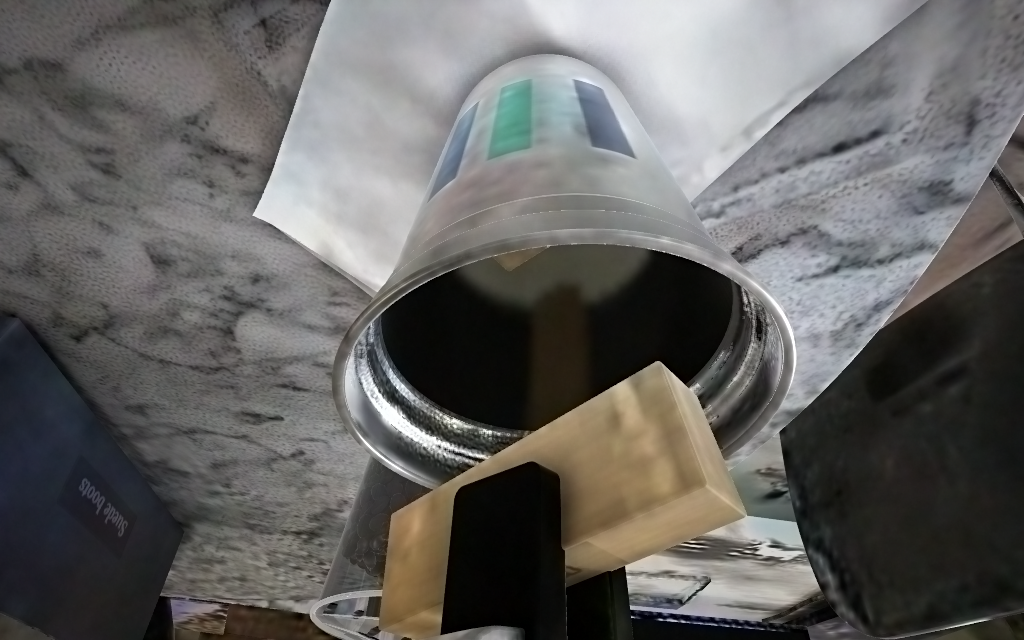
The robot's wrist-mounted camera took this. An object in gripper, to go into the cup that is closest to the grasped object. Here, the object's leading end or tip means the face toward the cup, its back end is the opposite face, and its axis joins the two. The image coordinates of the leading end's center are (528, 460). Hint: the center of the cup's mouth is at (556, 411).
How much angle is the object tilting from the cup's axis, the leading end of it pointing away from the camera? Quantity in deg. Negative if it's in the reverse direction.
4
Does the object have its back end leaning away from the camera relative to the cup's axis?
No
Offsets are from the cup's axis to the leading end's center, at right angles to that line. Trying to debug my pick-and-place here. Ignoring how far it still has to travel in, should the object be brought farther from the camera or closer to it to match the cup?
Closer
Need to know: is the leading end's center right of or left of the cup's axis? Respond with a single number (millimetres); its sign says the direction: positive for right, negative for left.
-6.5
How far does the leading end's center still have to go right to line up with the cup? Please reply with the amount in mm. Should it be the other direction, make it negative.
6.5
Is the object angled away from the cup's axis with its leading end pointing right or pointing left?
Left
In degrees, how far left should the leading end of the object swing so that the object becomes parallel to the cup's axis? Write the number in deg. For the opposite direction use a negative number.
-5
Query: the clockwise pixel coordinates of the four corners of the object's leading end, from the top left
(390, 513), (658, 358), (697, 395), (436, 532)
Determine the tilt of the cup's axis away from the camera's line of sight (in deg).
56°
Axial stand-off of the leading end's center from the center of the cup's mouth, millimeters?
9.0 mm
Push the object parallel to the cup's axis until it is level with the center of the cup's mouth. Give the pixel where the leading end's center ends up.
(528, 424)
